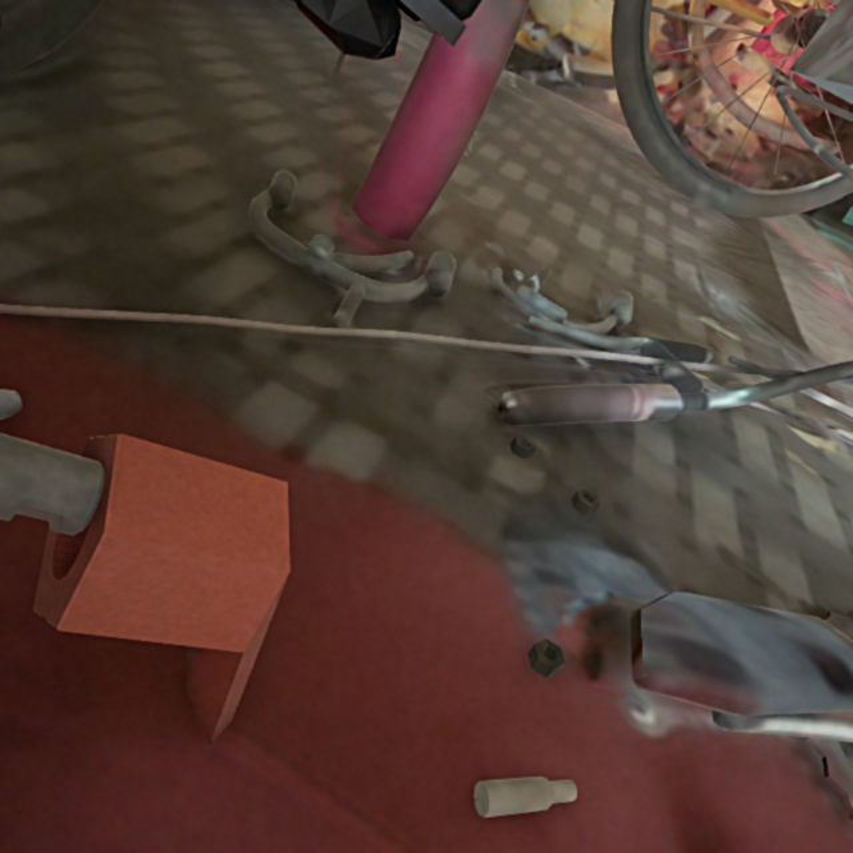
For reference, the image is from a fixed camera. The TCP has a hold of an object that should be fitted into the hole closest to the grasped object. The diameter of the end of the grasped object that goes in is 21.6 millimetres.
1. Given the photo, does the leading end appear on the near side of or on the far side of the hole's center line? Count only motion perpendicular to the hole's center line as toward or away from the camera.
near side
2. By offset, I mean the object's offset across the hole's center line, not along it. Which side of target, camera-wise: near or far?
Near.
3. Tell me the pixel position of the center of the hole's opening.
[74, 524]
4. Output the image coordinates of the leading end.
[89, 499]
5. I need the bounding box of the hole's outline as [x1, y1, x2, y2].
[52, 471, 96, 580]
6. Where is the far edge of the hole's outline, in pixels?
[61, 521]
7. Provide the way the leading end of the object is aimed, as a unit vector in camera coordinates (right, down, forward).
[0.73, 0.32, 0.60]
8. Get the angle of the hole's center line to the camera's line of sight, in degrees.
76°
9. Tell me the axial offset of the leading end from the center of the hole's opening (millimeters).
0.7 mm
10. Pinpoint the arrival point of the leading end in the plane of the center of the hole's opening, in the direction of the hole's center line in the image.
[93, 499]
